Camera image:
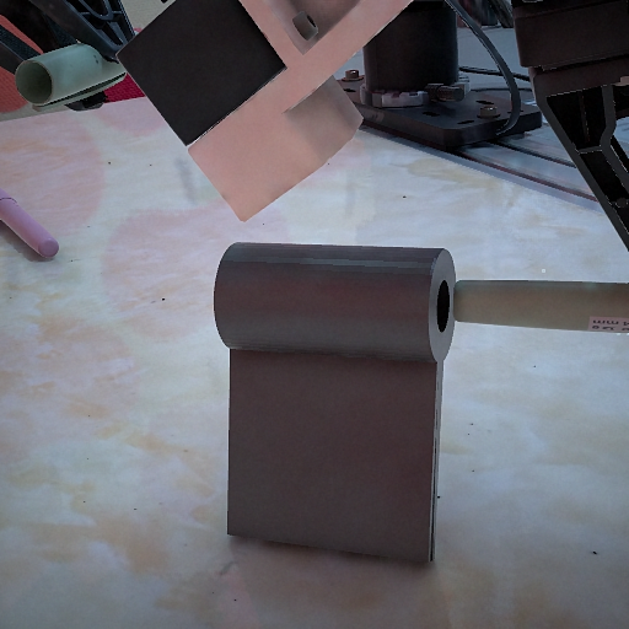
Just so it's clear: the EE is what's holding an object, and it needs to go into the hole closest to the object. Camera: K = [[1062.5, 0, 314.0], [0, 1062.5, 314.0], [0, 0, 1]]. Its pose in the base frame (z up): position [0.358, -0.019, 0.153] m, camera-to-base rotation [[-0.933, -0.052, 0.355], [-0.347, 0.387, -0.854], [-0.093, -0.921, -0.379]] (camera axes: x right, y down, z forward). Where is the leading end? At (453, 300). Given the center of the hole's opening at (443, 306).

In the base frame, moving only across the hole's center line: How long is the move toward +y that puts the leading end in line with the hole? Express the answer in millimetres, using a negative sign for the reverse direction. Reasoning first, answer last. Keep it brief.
Move toward the bottom of the picture ≈ 1.4 mm, along [0.00, 0.39, -0.92]
Move away from the viewer ≈ 1.5 mm, along [0.00, -0.92, -0.39]
y: 1.4 × 0.39 + 1.5 × -0.92 = -0.8 mm
Answer: -0.8

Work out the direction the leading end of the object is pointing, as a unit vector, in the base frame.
[0.98, 0.21, 0.08]

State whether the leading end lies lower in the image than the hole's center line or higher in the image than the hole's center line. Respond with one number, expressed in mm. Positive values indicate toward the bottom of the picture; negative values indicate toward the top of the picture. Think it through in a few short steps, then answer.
Leading end at (453, 300), hole at (443, 306)
Gap along the axis ≈ 2.7 mm
Pushed straight in, it lands at (442, 300)
Its miss has a component of 6.1 px toward the top of the picture
Scale that way ≈ 4.28 px/mm
Offset = 6.1 / 4.28 = 1.4 mm
Answer: -1.4

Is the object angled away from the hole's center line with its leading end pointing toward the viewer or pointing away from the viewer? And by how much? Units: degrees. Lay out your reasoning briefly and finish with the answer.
If it were straight, the object would be seen about 77° from end-on
It's seen about 89° from end-on
Its back end leans 89 - 77 = 12° away from the viewer, so its leading end points toward the viewer
Answer: Toward, 12°

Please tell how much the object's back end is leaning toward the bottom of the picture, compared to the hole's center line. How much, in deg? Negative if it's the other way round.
0

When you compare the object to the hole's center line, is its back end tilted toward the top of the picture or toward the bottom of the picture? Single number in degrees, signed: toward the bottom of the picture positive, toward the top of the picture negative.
0

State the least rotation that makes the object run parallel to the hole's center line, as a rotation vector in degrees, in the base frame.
[0, 5, -12]

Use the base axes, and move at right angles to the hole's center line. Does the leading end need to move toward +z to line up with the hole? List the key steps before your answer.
Move toward the bottom of the picture ≈ 1.4 mm, along [0.00, 0.39, -0.92]
Move away from the viewer ≈ 1.5 mm, along [0.00, -0.92, -0.39]
z: 1.4 × -0.92 + 1.5 × -0.39 = -1.9 mm
Answer: No

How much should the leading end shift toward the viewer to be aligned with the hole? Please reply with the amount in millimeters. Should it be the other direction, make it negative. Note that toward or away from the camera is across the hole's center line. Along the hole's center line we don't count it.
-1.5

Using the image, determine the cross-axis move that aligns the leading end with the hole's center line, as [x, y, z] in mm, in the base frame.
[0.0, -0.8, -1.9]
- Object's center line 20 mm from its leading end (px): (541, 304)
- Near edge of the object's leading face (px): (453, 300)
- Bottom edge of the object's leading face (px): (452, 321)
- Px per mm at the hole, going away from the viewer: 1.0
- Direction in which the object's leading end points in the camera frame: [-0.99, -0.05, 0.14]
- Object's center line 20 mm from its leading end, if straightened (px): (540, 304)
